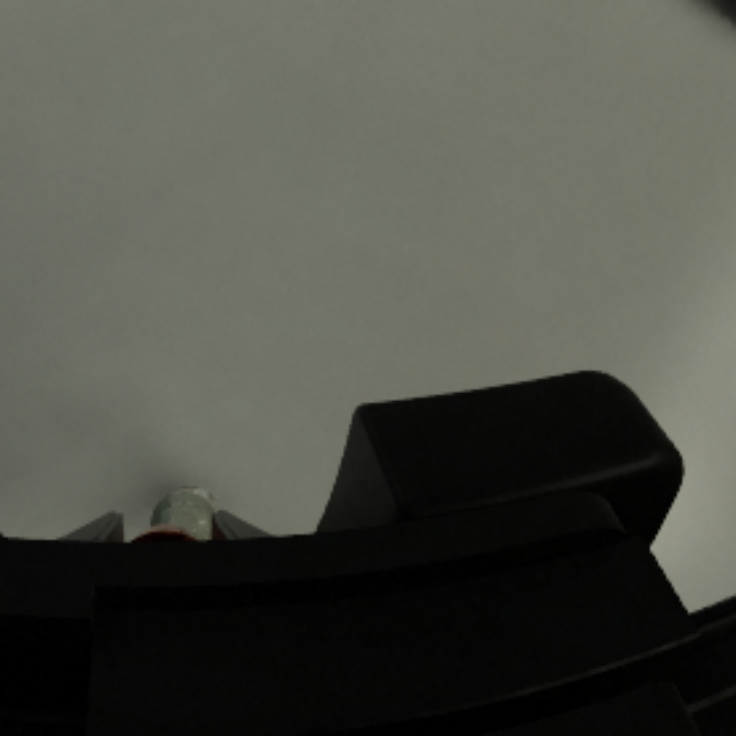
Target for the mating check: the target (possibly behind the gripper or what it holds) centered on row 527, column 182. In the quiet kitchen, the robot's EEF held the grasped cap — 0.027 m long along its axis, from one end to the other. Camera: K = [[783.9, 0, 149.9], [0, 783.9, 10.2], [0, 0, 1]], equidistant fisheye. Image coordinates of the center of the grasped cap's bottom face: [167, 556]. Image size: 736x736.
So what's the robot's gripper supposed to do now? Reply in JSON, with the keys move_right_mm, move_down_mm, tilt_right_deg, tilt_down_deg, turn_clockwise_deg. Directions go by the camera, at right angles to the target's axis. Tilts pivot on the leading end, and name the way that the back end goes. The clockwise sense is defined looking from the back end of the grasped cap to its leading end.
{"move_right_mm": 2.9, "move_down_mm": -4.9, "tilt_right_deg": 2, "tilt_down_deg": -7, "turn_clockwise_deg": 0}
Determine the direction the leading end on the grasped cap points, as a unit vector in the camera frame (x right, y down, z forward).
[0.08, 0.46, 0.88]
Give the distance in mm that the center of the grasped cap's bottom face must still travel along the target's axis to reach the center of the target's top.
Hard to tell when looking along the axis: probably 12 to 33 mm. A look from the side would help.
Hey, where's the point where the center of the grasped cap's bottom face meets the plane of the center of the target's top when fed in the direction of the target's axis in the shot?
[169, 547]
